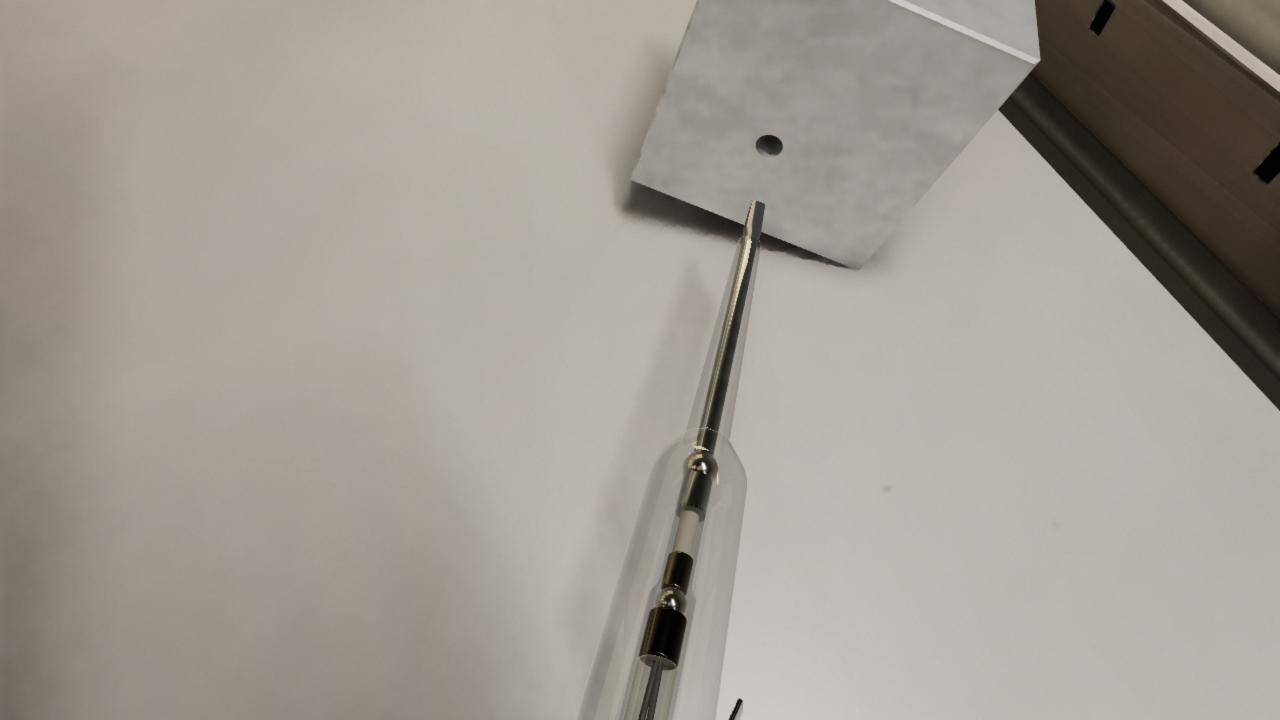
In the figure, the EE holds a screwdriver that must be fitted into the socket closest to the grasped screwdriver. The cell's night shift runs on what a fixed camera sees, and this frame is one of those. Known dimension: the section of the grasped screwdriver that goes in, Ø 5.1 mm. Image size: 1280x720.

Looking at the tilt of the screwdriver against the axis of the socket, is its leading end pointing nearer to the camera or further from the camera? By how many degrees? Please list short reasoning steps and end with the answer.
If it were straight, the screwdriver would be seen about 43° from end-on
It's seen about 35° from end-on
Its rear end leans 43 - 35 = 8° nearer to the camera, so its leading end points further from the camera
Final answer: 8° further
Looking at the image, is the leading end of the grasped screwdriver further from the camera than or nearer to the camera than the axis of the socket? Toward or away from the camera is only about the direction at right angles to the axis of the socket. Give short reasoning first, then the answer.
Leading end at (758, 202), socket at (769, 146)
Gap along the axis ≈ 19.3 mm
Pushed straight in, it lands at (772, 140)
Its miss has a component of 5.8 px nearer to the camera
Scale that way ≈ 3.83 px/mm
Offset = 5.8 / 3.83 = 1.5 mm
Final answer: Nearer
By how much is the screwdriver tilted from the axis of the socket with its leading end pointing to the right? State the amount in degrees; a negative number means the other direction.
0
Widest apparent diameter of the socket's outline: 27 px
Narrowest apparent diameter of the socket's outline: 22 px
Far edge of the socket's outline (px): (766, 156)
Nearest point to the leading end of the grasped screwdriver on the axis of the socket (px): (755, 207)
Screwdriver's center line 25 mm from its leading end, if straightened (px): (737, 296)
